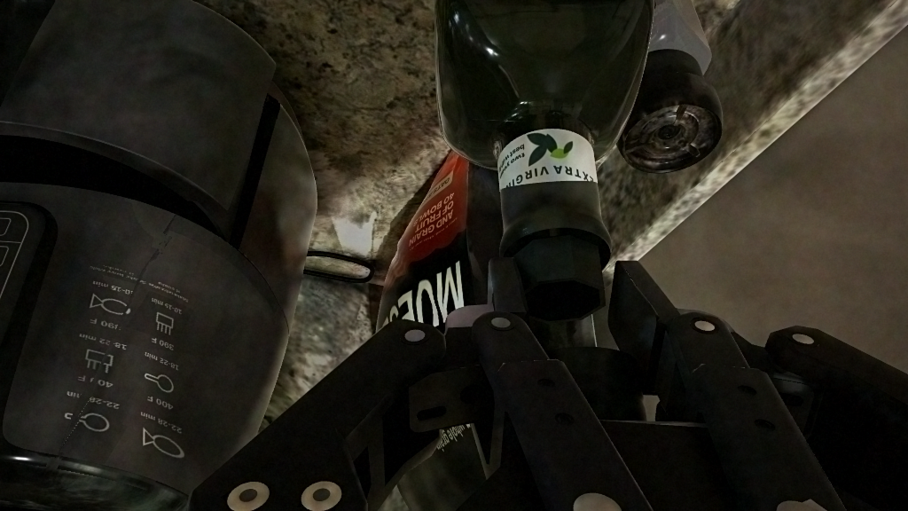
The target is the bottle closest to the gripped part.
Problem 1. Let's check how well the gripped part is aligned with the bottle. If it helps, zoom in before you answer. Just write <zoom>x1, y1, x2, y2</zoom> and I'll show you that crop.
<zoom>440, 180, 670, 410</zoom>
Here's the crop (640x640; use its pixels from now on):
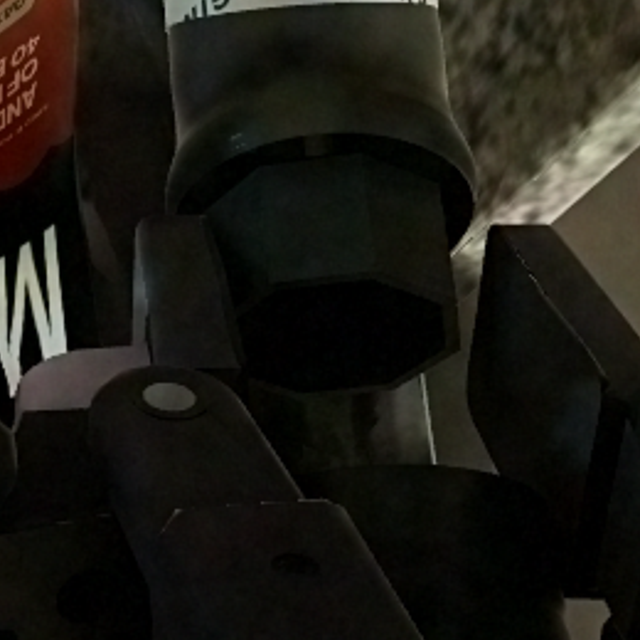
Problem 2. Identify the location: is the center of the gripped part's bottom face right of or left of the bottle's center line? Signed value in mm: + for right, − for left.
1.8
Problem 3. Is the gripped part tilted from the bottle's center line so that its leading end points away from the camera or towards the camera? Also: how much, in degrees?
towards, 4°
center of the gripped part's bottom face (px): [375, 525]
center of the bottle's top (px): [335, 339]
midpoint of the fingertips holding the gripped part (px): [338, 301]
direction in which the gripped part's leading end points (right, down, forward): [0.01, -0.87, 0.50]
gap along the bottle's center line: 19.6 mm
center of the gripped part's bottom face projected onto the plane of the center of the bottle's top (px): [354, 338]
